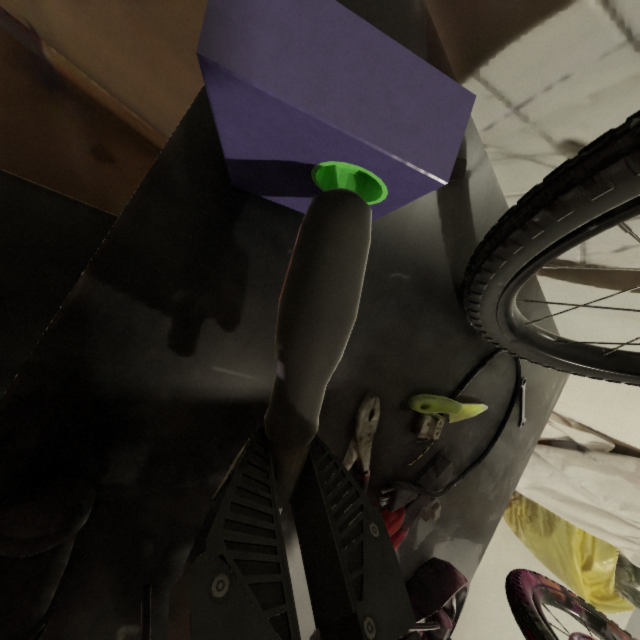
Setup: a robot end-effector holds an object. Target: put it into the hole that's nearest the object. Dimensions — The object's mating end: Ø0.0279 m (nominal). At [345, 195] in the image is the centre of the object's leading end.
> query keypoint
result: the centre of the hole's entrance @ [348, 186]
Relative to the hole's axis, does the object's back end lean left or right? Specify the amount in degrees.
1 deg right
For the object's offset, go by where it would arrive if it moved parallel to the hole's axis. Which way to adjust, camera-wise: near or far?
Far.
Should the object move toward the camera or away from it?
away
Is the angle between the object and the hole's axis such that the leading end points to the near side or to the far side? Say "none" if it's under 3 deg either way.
none
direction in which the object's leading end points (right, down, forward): [0.26, -0.96, -0.09]
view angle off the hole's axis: 66 deg
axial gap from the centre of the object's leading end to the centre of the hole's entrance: 5.0 mm
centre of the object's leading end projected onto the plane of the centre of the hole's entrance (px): [349, 183]
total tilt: 1 deg
